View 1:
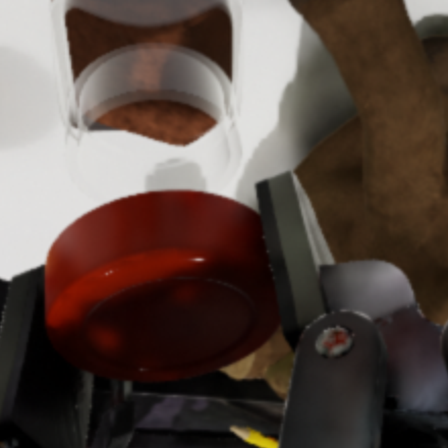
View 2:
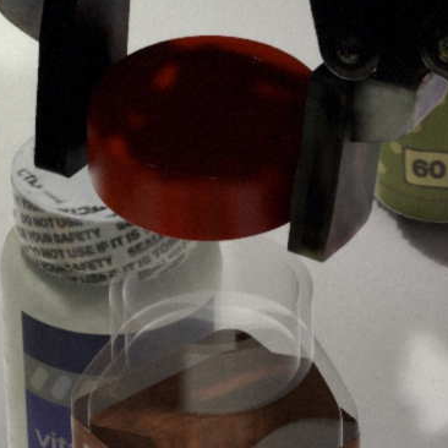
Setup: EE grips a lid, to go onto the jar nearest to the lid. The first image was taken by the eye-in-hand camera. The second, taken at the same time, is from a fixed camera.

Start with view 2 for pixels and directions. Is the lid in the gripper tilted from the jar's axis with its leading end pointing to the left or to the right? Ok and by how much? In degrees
1° left

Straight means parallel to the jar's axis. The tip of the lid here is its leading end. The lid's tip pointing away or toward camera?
away

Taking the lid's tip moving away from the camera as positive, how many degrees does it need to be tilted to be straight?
-3°
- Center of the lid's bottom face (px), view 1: x=163, y=265
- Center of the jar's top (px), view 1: x=154, y=158
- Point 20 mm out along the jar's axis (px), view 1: x=158, y=231
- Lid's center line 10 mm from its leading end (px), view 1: x=168, y=309
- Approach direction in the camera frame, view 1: [-0.09, -0.79, 0.61]
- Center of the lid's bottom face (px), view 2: x=209, y=164
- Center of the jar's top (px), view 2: x=211, y=288
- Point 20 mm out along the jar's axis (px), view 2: x=208, y=202
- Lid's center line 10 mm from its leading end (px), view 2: x=209, y=121
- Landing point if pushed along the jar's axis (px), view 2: x=213, y=289
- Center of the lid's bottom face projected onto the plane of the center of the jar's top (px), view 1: x=156, y=158

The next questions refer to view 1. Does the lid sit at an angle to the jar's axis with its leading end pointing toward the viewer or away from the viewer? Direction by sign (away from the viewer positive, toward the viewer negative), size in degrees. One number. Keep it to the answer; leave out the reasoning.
-1

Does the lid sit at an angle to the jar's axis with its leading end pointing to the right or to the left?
Left
